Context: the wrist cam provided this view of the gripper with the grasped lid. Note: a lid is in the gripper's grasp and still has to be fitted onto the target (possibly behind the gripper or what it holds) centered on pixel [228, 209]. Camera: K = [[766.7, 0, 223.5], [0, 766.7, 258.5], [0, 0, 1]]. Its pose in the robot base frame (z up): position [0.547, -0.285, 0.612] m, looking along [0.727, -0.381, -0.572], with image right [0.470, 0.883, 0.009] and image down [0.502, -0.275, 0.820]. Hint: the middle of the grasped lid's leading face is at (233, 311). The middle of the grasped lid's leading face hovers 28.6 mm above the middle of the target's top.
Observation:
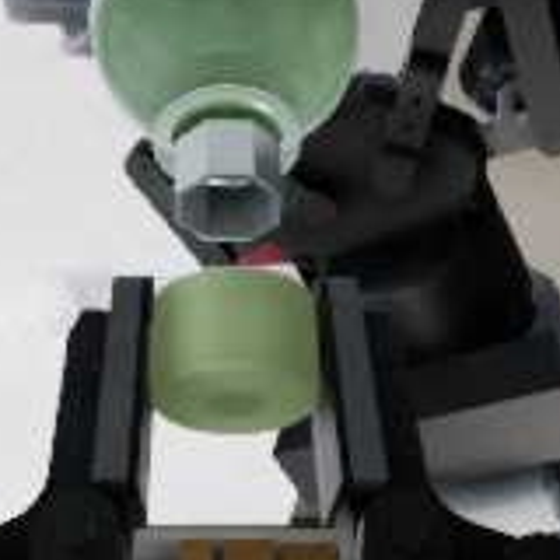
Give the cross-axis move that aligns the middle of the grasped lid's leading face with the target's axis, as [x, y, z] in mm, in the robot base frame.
[5.6, -3.7, 0.0]
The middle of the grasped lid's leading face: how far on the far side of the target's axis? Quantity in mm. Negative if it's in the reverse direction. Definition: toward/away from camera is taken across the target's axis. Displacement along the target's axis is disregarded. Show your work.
Leading end at (233, 311), target at (228, 209)
Gap along the axis ≈ 28.6 mm
Pushed straight on, it lands at (231, 188)
Its miss has a component of 20.9 px toward the camera
Scale that way ≈ 3.12 px/mm
Offset = 20.9 / 3.12 = 6.7 mm
Answer: -6.7
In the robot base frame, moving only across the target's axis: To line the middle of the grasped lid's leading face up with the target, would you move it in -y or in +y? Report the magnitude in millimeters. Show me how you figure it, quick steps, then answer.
Move right ≈ -0.8 mm, along [0.45, 0.89, 0.00]
Move away from the camera ≈ 6.7 mm, along [0.89, -0.45, 0.00]
y: -0.8 × 0.89 + 6.7 × -0.45 = -3.7 mm
Answer: -y, 3.7 mm
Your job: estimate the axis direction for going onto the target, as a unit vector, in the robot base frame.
[0.00, 0.00, -1.00]
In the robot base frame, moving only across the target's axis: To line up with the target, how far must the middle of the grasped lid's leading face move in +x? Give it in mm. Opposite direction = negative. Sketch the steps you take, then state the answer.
Move right ≈ -0.8 mm, along [0.45, 0.89, 0.00]
Move away from the camera ≈ 6.7 mm, along [0.89, -0.45, 0.00]
x: -0.8 × 0.45 + 6.7 × 0.89 = 5.6 mm
Answer: 5.6
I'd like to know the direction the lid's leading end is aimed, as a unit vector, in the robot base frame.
[0.00, 0.01, -1.00]
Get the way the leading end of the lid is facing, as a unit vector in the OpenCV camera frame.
[0.00, -0.82, 0.57]
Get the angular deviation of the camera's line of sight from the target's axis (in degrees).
51 degrees
